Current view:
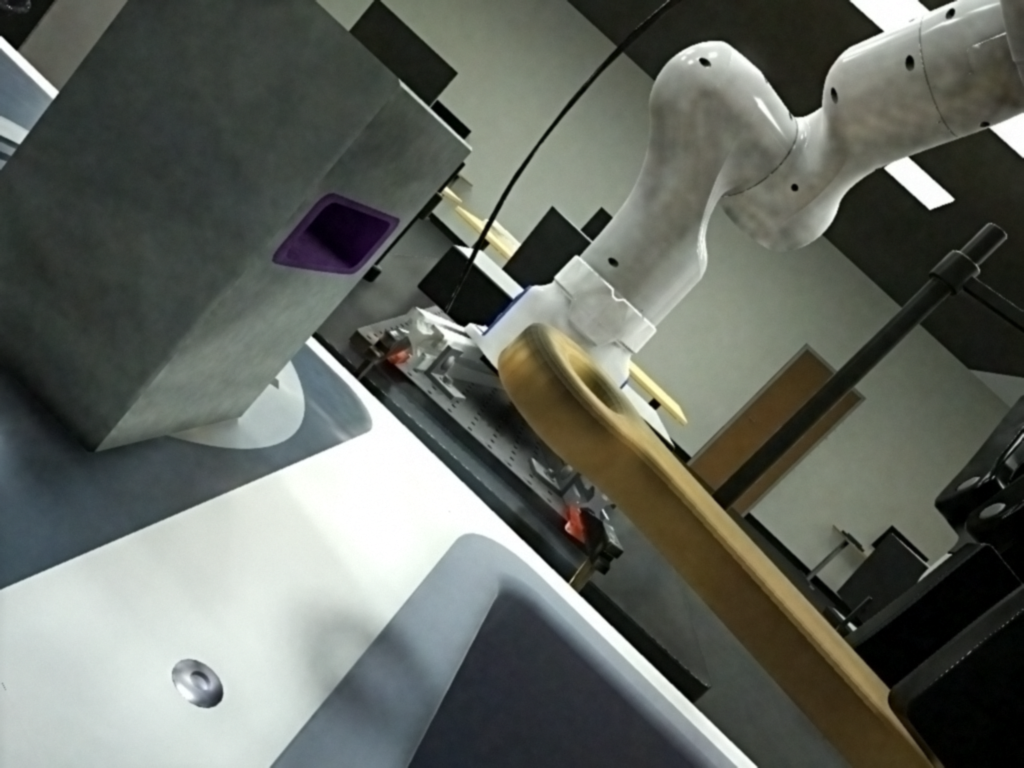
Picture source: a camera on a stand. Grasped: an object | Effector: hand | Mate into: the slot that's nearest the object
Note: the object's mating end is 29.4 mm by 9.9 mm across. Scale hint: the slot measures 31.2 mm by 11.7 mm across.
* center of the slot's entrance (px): [342, 239]
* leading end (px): [516, 336]
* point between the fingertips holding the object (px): [892, 735]
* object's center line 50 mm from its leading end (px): [716, 565]
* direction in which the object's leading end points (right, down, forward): [-0.66, -0.75, 0.06]
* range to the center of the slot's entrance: 14.7 cm
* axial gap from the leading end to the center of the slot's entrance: 33 mm
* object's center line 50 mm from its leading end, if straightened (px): [737, 547]
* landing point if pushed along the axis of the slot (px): [377, 204]
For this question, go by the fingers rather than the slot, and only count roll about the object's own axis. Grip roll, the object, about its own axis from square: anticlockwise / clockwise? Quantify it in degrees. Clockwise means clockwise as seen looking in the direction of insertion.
anticlockwise, 21°
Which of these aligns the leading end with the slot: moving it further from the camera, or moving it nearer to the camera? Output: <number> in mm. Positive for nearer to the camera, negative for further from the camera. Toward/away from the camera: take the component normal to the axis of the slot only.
1
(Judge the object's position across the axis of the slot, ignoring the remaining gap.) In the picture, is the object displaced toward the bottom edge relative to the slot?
No
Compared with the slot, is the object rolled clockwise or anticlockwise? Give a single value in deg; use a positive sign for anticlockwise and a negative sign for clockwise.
6
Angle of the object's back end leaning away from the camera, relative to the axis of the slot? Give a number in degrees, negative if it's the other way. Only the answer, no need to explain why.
0
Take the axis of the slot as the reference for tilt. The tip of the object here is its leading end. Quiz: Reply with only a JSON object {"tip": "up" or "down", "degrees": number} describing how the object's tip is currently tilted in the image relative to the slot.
{"tip": "up", "degrees": 5}
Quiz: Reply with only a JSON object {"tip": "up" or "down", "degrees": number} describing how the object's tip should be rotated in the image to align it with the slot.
{"tip": "down", "degrees": 5}
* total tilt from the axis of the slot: 5°
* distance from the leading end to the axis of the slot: 8 mm
